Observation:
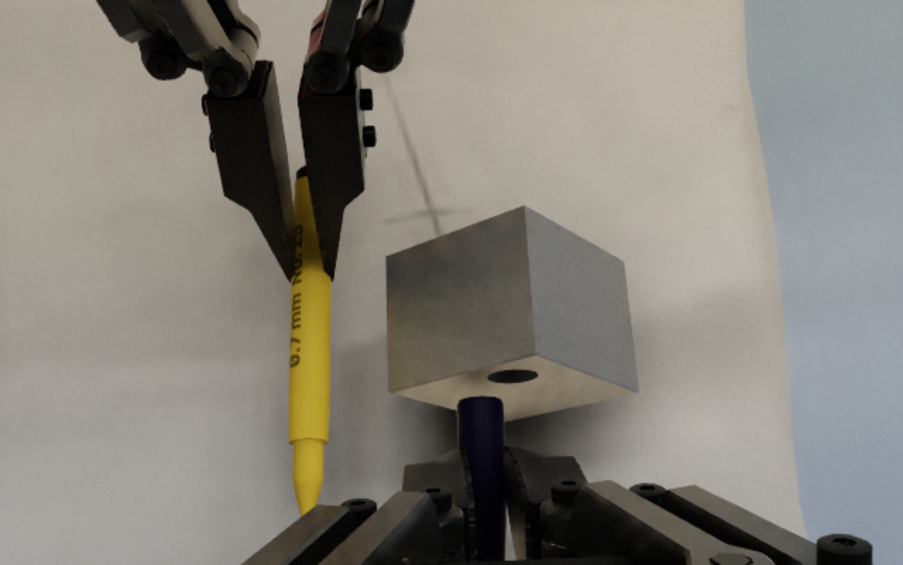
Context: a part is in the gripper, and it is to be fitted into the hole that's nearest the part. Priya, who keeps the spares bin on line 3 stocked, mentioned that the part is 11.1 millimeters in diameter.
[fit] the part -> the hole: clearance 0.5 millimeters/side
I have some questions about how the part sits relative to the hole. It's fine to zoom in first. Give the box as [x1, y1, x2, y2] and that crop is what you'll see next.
[340, 265, 640, 565]
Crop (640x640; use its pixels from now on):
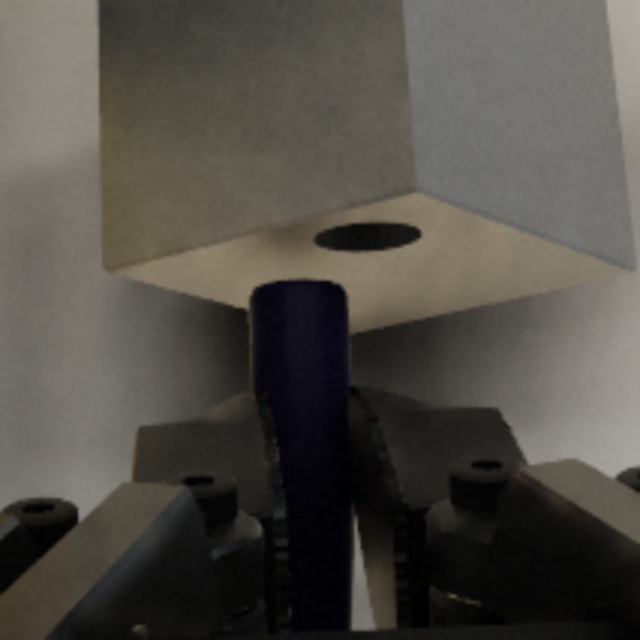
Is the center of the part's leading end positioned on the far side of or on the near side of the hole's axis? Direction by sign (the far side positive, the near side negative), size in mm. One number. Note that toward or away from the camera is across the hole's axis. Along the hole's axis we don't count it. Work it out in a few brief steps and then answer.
Leading end at [297, 289], hole at [367, 237]
Gap along the axis ≈ 4.9 mm
Pushed straight in, it lands at [295, 247]
Its miss has a component of 6.0 px to the far side
Scale that way ≈ 2.41 px/mm
Offset = 6.0 / 2.41 = 2.5 mm
Answer: 2.5
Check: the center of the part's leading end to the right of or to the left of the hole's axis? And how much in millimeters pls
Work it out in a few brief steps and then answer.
Leading end at [297, 289], hole at [367, 237]
Gap along the axis ≈ 4.9 mm
Pushed straight in, it lands at [295, 247]
Its miss has a component of 72.9 px left
Scale that way ≈ 8.92 px/mm
Offset = 72.9 / 8.92 = 8.2 mm
Answer: left, 8.2 mm
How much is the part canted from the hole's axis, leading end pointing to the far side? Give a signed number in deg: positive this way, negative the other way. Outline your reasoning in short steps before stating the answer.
If it were straight, the part would be seen about 76° from end-on
It's seen about 77° from end-on
Its back end leans 77 - 76 = 1° to the far side, so its leading end points to the near side
Answer: -1
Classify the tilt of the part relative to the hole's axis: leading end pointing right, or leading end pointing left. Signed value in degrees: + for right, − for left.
1
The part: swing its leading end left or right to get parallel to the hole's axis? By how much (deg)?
left, 1 degree
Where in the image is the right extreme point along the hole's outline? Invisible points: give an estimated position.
[422, 234]
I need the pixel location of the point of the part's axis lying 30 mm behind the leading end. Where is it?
[309, 566]
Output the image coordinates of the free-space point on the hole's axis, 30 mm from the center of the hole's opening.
[386, 511]
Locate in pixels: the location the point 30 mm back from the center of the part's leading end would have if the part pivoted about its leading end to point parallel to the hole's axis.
[312, 565]
